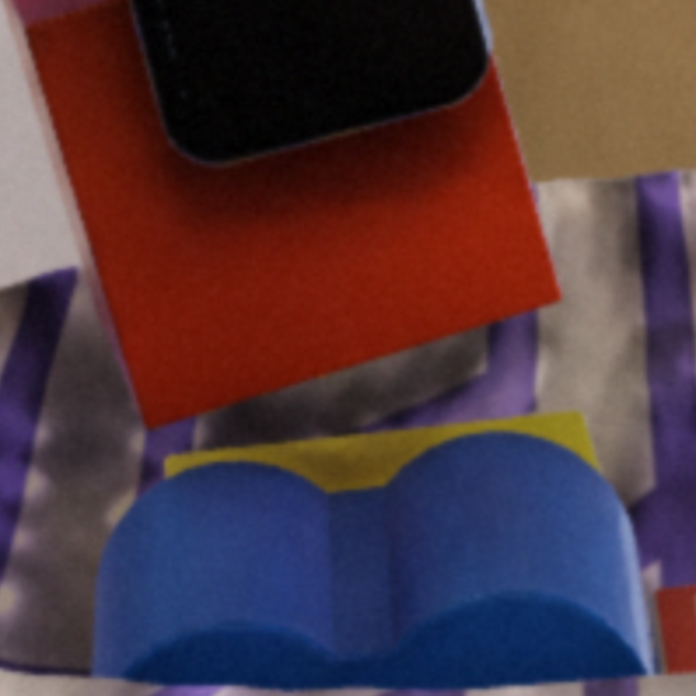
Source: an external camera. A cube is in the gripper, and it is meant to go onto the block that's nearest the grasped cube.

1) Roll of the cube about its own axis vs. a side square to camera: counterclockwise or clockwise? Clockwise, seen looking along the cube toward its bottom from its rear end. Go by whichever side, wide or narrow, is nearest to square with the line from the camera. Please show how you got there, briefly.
Across its bottom, its midline runs from (121, 373) to (531, 244)
Square to the camera, that would run from (120, 370) to (533, 247)
So it's rolled about 3° counterclockwise
Final answer: counterclockwise
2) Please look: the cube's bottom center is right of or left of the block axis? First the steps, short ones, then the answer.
Bottom at (326, 309), block at (384, 483)
Gap along the axis ≈ 11.6 mm
Pushed straight on, it lands at (344, 475)
Its miss has a component of 39.1 px left
Scale that way ≈ 14.92 px/mm
Offset = 39.1 / 14.92 = 2.6 mm
Final answer: left
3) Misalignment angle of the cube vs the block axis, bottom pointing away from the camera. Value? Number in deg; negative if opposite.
3
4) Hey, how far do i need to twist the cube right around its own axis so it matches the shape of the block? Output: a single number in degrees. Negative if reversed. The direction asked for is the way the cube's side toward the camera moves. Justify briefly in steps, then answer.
Across its bottom, its midline runs from (121, 373) to (531, 244)
Matched to the block, that would run from (120, 369) to (533, 249)
So it's rolled about 4° right
Final answer: -4
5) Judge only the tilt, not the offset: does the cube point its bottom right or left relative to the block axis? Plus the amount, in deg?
right, 10 degrees
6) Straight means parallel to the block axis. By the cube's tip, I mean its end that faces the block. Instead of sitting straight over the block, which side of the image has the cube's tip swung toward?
Right
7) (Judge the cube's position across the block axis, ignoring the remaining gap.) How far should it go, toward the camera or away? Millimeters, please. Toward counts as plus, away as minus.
+3.1 mm
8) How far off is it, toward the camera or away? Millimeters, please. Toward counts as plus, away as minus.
-3.1 mm
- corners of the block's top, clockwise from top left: (160, 452), (585, 404), (617, 515), (175, 564)
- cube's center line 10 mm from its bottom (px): (286, 171)
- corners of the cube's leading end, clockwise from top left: (97, 316), (500, 189), (564, 301), (146, 433)
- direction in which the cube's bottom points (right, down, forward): [0.29, 0.90, 0.32]
